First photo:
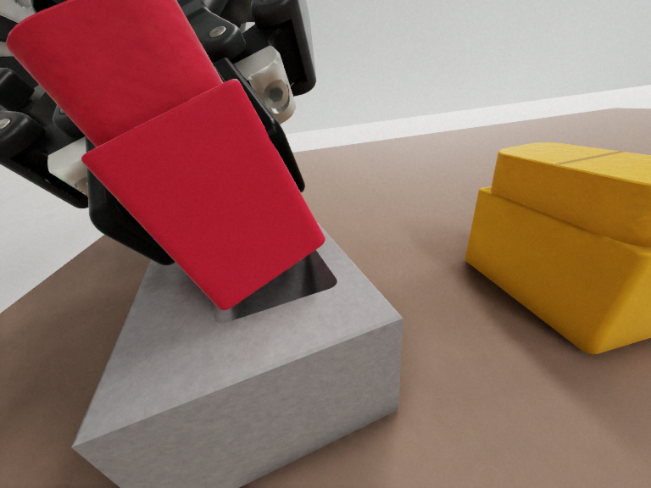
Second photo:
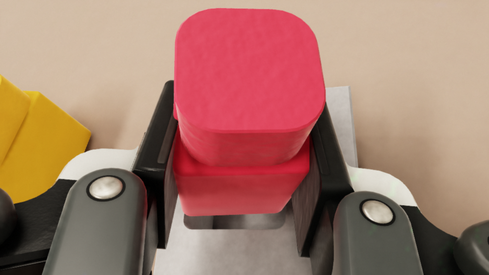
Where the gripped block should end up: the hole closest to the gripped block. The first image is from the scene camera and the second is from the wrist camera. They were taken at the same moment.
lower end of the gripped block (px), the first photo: (264, 253)
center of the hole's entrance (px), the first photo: (270, 271)
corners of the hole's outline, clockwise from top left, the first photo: (214, 260), (305, 235), (340, 285), (213, 326)
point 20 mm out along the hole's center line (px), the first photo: (254, 210)
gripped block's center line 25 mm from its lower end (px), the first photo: (208, 176)
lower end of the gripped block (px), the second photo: (231, 166)
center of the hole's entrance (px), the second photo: (235, 179)
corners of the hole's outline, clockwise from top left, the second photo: (193, 137), (285, 131), (285, 229), (182, 229)
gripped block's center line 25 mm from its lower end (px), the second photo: (237, 133)
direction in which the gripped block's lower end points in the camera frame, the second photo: [-0.09, 0.40, 0.91]
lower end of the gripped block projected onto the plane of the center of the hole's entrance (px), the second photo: (237, 174)
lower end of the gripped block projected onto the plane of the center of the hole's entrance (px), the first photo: (269, 274)
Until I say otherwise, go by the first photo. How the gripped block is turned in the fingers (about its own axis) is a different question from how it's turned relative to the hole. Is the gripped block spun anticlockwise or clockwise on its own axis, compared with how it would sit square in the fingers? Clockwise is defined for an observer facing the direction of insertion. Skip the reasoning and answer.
anticlockwise
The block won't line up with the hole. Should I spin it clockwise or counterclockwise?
Spin it 6° clockwise.
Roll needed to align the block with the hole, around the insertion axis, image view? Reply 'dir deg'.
cw 6
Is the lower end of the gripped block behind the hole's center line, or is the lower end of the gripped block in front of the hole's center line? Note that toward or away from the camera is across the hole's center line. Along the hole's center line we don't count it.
in front
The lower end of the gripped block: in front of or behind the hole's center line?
in front
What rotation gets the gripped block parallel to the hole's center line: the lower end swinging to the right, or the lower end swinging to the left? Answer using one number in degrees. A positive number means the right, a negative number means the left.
-18
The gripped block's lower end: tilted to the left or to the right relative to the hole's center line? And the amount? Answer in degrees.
18° right
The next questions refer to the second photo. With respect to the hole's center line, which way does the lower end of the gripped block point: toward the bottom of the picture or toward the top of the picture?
up
